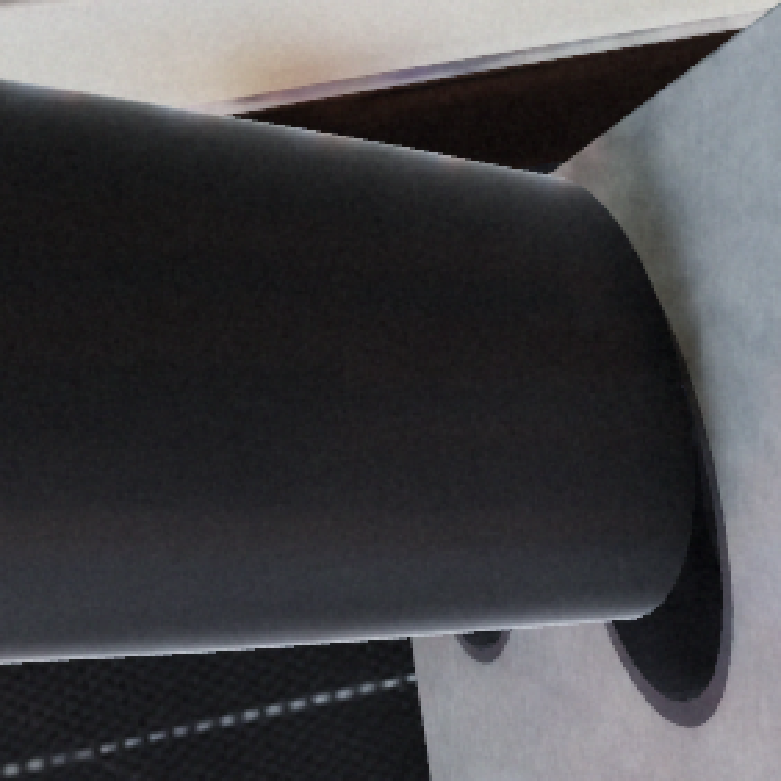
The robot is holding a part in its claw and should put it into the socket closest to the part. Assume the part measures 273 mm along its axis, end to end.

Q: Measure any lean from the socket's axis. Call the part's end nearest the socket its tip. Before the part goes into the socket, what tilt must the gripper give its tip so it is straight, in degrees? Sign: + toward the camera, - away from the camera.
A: +11°

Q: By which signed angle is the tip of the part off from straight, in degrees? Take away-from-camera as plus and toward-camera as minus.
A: +11°

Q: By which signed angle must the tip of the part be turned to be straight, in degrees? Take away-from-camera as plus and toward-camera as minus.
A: -11°

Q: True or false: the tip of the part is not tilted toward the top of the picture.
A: True

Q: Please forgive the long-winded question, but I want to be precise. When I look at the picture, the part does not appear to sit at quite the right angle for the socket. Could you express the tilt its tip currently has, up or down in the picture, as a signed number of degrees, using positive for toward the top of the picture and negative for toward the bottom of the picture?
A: -5°

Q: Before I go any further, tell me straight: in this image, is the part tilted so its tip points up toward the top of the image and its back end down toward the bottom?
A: No

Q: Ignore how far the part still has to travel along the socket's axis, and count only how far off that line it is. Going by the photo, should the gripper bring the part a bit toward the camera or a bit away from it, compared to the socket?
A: A bit away from the camera, 2.2 mm.

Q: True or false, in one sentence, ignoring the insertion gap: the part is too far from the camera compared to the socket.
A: False, it is not too far from the camera.

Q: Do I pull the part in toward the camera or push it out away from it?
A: Push it out away from the camera, 2.2 mm.

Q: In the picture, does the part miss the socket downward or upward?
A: It misses upward in the picture.
